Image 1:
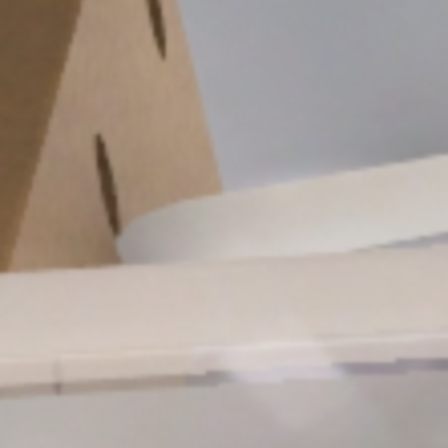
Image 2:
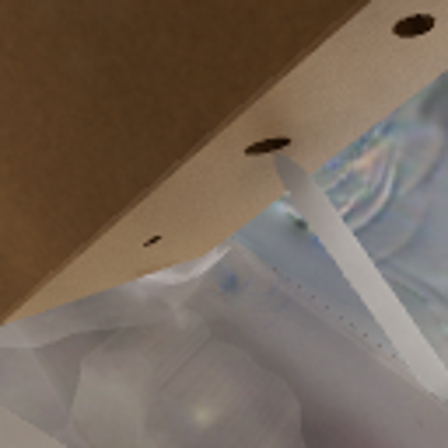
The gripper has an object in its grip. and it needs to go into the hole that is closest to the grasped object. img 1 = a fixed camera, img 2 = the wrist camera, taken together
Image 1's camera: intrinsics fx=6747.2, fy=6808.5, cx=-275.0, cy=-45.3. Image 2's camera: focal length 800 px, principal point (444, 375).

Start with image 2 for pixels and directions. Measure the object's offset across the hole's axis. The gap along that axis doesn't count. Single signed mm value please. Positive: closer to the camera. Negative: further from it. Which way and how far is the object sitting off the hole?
-5

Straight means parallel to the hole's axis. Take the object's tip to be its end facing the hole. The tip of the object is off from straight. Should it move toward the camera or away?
toward

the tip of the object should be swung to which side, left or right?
right

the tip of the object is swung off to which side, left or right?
left
